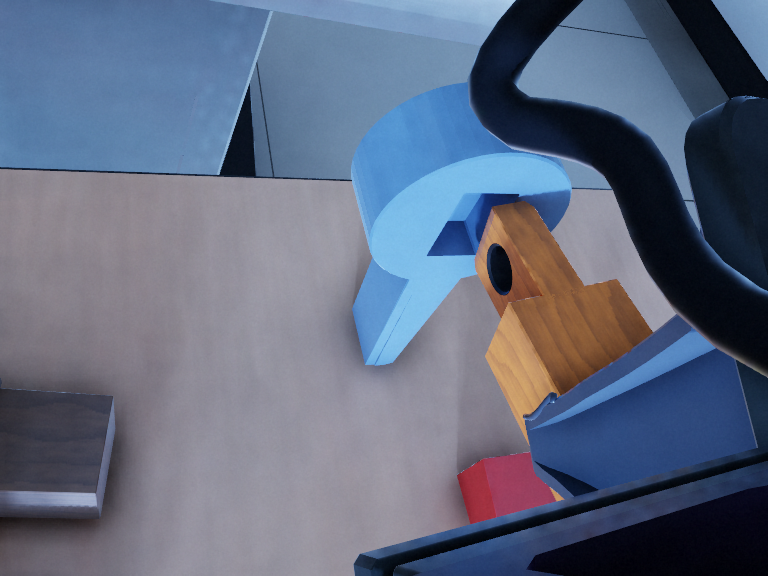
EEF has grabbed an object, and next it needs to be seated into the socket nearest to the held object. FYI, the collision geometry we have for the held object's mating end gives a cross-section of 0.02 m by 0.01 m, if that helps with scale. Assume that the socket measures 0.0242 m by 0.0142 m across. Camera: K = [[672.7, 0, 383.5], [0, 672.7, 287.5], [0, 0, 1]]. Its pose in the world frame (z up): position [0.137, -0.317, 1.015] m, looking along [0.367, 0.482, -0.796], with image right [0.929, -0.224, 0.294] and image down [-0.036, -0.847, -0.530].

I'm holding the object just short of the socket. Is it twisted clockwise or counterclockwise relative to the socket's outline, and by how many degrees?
Counterclockwise, 9 degrees.
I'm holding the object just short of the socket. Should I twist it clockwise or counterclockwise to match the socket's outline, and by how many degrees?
Clockwise, 9 degrees.
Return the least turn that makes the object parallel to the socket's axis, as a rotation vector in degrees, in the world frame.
[7, 0, -4]
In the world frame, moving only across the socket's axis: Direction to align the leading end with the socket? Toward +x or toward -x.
-x
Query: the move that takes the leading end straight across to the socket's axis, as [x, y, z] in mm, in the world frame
[-6.3, 0.0, -0.8]
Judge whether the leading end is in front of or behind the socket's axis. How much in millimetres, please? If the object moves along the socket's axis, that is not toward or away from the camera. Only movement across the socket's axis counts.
3 mm behind
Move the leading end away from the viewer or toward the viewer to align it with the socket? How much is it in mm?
3 mm toward
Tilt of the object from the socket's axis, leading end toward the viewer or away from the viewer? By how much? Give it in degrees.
4° away
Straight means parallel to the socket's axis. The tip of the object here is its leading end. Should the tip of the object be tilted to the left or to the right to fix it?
The tip should be tilted to the right.
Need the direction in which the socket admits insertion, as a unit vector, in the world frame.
[0.00, 1.00, 0.00]
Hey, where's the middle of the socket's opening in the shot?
(471, 226)
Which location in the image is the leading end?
(498, 230)
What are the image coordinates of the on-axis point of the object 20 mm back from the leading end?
(536, 296)
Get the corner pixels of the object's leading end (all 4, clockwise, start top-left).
(490, 204), (526, 198), (505, 253), (472, 260)
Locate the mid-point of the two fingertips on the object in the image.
(593, 437)
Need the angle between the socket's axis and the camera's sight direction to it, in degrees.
58
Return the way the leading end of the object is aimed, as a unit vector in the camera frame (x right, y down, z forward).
[-0.32, -0.77, 0.56]
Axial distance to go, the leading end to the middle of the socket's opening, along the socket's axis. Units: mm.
2 mm
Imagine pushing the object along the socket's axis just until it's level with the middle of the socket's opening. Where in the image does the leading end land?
(496, 224)
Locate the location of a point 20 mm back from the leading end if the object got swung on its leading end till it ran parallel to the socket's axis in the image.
(525, 303)
